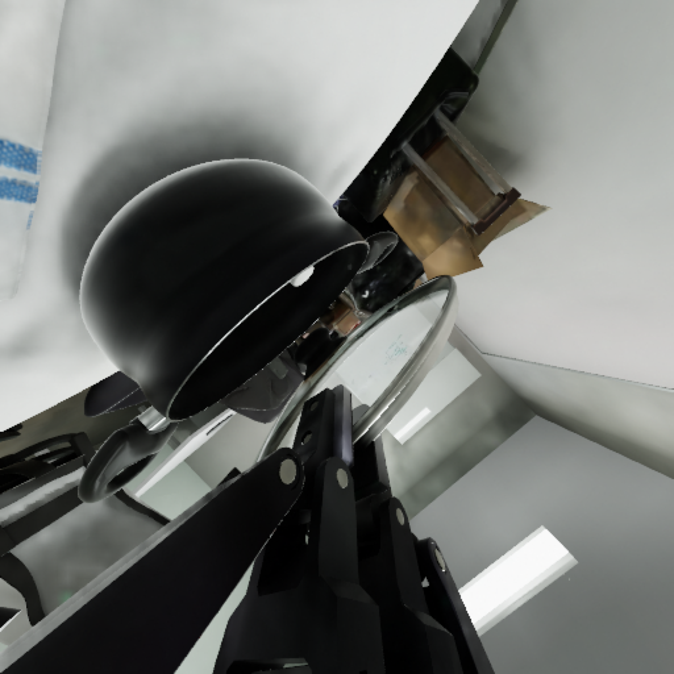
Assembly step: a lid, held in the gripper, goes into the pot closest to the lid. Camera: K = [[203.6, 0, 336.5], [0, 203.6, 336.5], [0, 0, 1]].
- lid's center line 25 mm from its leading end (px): [323, 356]
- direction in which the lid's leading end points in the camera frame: [-0.72, -0.69, -0.02]
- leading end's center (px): [304, 338]
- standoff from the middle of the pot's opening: 21.1 mm
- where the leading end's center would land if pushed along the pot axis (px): [290, 323]
